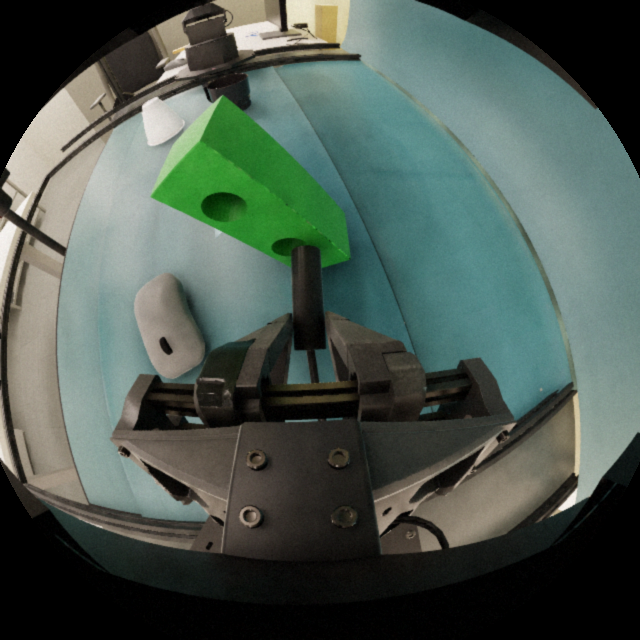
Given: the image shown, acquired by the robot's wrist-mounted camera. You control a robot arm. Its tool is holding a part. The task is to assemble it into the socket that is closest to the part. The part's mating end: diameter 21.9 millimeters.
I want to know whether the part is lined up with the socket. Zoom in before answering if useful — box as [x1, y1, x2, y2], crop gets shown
[240, 210, 380, 350]
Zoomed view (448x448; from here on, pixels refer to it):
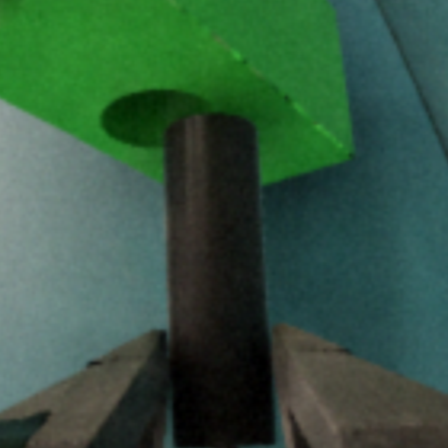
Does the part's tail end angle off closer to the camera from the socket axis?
no
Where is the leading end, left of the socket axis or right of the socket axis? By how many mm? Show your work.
Leading end at (210, 131), socket at (159, 120)
Gap along the axis ≈ 4.0 mm
Pushed straight in, it lands at (209, 116)
Its miss has a component of 50.4 px right
Scale that way ≈ 4.29 px/mm
Offset = 50.4 / 4.29 = 11.7 mm
Final answer: 11.7 mm right
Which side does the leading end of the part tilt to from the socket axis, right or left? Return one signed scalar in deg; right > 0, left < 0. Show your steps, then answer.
Leading end at (210, 131)
50 mm back along its center line: (219, 345)
If it were straight, that would be at (220, 341)
The difference has a component of 0.0 px right
At about 4.69 px/mm, that's 0.0 / 4.69 = 0.0 mm
Its tail end leans asin(0.0 / 50) = 0° that way
Final answer: 0
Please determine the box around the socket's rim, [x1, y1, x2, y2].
[99, 89, 218, 148]
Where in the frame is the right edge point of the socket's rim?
(218, 118)
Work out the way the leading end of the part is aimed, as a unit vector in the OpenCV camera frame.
[-0.06, -0.99, 0.13]
